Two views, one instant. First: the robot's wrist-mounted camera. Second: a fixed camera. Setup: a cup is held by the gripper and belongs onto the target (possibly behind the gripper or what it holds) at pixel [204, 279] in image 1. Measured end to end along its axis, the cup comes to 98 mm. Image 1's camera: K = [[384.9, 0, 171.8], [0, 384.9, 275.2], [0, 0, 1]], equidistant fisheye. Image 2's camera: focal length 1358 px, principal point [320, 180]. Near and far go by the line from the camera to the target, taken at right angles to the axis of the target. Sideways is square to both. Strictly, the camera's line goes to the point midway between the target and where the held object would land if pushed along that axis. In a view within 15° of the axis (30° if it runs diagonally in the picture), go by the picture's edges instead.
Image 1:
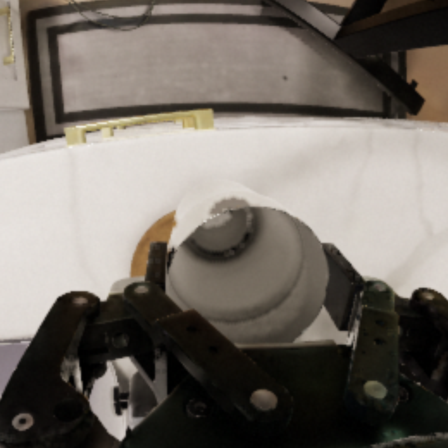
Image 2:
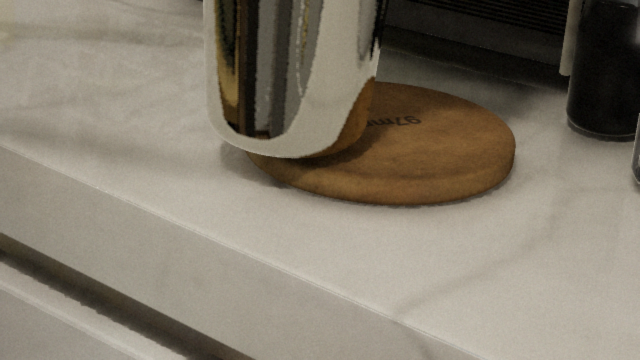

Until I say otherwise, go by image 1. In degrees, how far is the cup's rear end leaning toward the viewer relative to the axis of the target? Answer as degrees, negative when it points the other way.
0
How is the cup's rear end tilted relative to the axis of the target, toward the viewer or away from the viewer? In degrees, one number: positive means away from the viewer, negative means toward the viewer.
0
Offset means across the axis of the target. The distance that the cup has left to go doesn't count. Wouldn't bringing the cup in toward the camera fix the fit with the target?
No
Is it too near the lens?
Yes
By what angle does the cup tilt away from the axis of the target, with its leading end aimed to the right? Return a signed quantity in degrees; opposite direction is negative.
1
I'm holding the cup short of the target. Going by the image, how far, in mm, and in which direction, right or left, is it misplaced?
21.8 mm, right
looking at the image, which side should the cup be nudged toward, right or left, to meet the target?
left
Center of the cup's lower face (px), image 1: [218, 221]
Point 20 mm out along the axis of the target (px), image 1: [207, 292]
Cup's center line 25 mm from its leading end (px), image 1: [223, 233]
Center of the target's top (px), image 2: [379, 124]
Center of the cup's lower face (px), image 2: [285, 134]
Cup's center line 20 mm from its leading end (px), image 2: [289, 80]
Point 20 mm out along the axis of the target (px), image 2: [384, 73]
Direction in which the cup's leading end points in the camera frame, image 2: [-0.08, 0.91, 0.40]
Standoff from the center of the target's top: 3.4 mm
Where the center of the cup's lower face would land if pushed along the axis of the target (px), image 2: [284, 143]
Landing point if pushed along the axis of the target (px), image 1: [217, 219]
